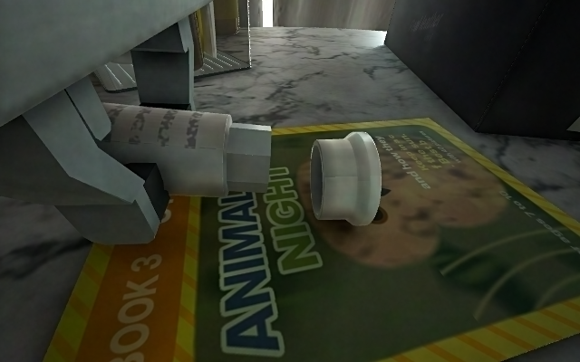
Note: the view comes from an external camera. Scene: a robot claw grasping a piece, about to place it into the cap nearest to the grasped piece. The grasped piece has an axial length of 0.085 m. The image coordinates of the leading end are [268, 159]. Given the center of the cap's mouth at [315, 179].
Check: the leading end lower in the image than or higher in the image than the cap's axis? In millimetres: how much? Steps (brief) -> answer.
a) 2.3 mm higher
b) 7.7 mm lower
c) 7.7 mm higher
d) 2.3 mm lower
Leading end at [268, 159], cap at [315, 179]
Gap along the axis ≈ 16.8 mm
Pushed straight in, it lands at [315, 158]
Its miss has a component of 21.1 px up in the image
Scale that way ≈ 2.75 px/mm
Offset = 21.1 / 2.75 = 7.7 mm
Answer: c
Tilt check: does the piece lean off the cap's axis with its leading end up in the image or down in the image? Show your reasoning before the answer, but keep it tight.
Leading end at [268, 159]
50 mm back along its center line: [116, 148]
If it were straight, that would be at [124, 162]
The difference has a component of 12.5 px up in the image
At about 2.98 px/mm, that's 12.5 / 2.98 = 4.2 mm
Its tail end leans asin(4.2 / 50) = 5° that way, so its leading end points down in the image
Answer: Down
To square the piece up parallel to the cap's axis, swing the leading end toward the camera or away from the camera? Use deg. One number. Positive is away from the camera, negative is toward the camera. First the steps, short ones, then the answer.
If it were straight, the piece would be seen about 92° from end-on
It's seen about 87° from end-on
Its tail end leans 92 - 87 = 5° toward the camera, so its leading end points away from the camera
Answer: -5
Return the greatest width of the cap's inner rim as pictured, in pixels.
70 px
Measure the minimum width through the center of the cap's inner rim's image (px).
12 px
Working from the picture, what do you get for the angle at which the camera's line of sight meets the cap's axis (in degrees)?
80°
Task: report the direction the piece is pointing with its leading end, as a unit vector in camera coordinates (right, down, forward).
[0.99, 0.06, 0.15]
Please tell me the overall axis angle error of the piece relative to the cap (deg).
7°
